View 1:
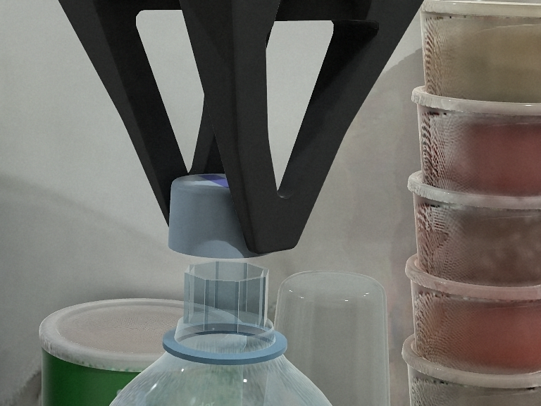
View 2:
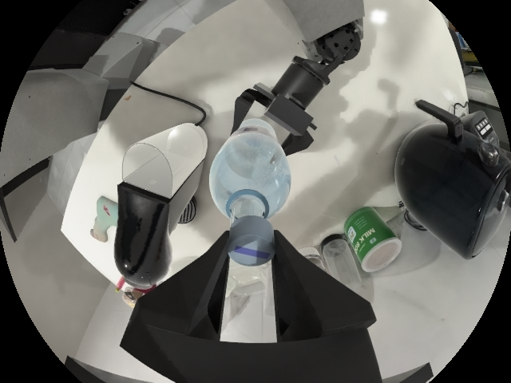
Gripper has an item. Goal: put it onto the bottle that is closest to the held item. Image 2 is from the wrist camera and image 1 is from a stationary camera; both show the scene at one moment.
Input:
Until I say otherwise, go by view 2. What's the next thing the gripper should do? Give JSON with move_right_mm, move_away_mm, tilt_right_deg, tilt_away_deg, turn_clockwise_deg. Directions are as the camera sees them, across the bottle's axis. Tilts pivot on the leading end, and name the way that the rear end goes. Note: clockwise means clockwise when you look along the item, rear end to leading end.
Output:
{"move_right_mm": -4.1, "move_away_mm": -1.4, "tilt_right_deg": -1, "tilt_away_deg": -1, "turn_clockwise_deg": 0}
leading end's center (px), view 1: (222, 246)
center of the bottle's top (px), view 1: (227, 270)
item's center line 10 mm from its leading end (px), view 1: (223, 209)
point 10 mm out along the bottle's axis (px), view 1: (228, 233)
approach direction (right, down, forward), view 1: [-0.03, 0.98, 0.20]
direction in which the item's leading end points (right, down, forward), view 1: [-0.04, 0.98, 0.18]
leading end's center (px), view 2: (251, 232)
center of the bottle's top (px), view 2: (245, 225)
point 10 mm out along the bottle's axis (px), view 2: (244, 235)
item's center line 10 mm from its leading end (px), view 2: (251, 244)
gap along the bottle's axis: 5 mm
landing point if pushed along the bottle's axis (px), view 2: (251, 227)
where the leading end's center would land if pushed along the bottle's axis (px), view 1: (221, 266)
